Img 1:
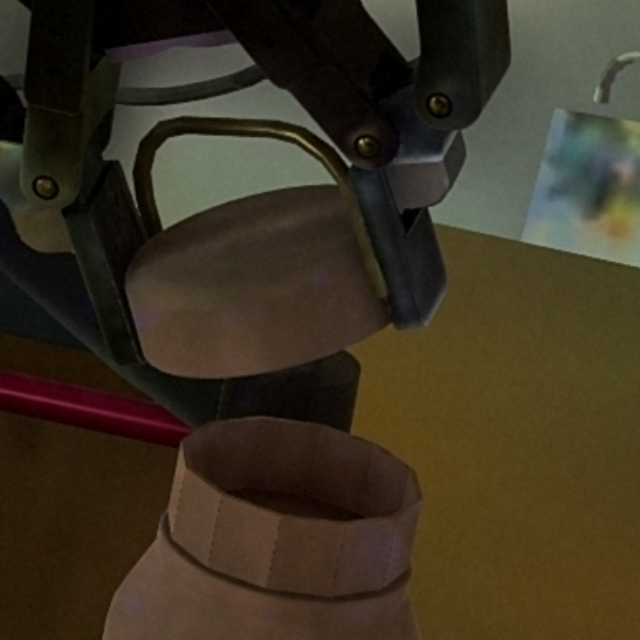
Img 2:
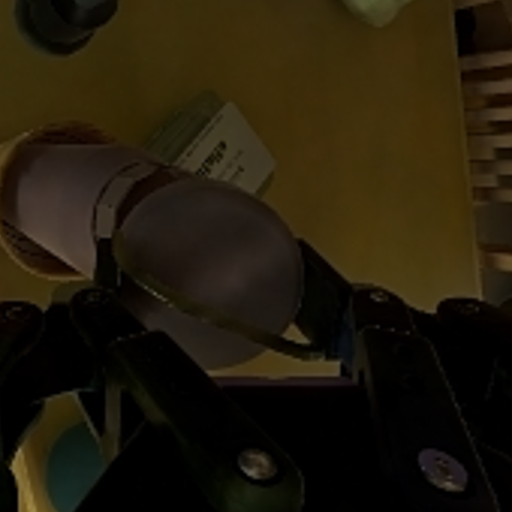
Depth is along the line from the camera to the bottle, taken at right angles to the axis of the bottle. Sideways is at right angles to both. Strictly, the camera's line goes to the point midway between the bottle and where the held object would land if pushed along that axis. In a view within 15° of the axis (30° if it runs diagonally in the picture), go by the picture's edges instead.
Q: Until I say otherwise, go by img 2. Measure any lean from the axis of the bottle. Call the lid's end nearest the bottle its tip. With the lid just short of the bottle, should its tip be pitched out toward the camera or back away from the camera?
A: Out toward the camera

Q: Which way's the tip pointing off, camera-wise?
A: Away from the camera.

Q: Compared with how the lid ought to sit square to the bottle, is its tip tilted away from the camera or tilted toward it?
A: Away from the camera

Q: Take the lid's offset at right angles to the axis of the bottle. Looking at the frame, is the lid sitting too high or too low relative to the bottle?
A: Too low

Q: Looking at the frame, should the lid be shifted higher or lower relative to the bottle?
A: Higher

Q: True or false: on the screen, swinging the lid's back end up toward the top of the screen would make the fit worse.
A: False

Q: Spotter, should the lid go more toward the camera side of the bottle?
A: No
